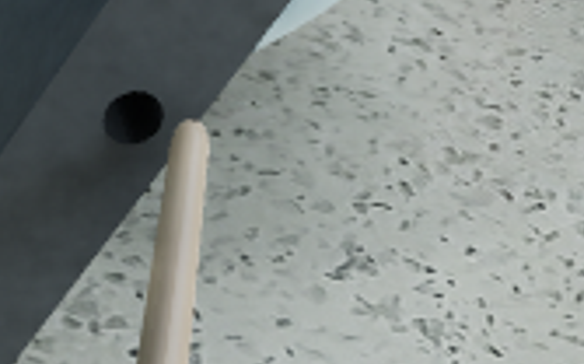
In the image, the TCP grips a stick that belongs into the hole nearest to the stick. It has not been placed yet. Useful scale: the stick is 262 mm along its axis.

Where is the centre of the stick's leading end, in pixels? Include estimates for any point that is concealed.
[191, 125]
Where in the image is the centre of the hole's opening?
[133, 118]
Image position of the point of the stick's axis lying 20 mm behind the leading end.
[169, 303]
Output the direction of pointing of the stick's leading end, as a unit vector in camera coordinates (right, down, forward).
[0.05, -0.84, 0.55]
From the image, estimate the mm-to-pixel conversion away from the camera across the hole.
8.3
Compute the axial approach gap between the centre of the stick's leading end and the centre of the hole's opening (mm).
4.7 mm
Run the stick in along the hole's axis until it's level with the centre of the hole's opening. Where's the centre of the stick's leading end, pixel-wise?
[181, 97]
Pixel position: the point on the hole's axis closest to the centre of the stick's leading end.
[142, 146]
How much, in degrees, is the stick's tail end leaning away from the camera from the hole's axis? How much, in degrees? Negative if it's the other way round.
12
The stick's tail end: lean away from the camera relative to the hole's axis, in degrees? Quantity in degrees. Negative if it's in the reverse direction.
12
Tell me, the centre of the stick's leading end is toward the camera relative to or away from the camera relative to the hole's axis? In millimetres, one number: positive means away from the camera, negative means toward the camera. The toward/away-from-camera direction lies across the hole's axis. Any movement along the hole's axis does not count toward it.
-0.5
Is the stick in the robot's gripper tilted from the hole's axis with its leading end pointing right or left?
right
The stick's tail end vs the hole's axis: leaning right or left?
left
